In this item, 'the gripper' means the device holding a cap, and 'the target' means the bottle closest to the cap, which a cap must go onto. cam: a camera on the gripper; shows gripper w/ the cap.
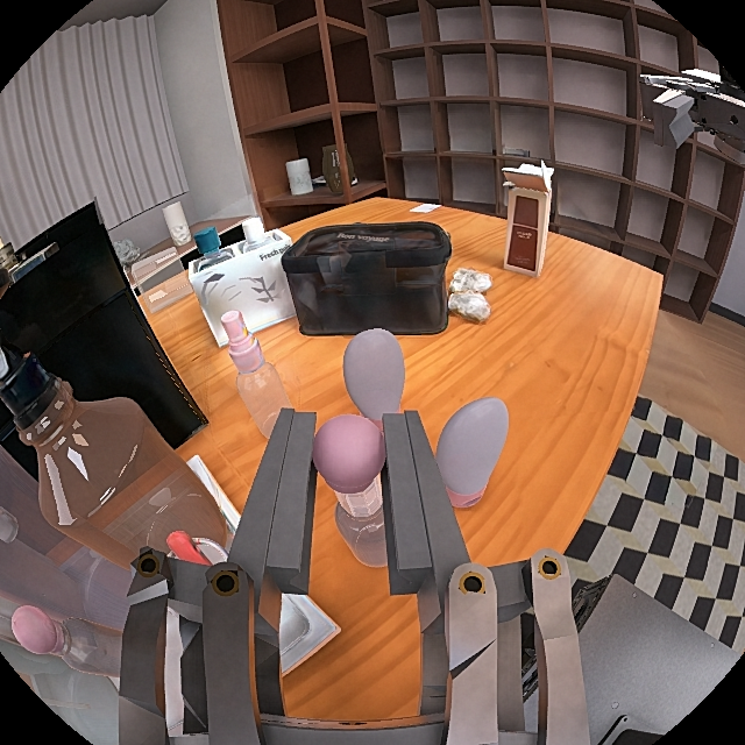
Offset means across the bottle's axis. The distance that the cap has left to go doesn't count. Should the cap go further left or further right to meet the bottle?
right

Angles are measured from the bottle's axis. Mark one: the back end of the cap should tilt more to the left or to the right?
left

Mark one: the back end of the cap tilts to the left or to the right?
right

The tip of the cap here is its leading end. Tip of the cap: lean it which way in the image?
Right
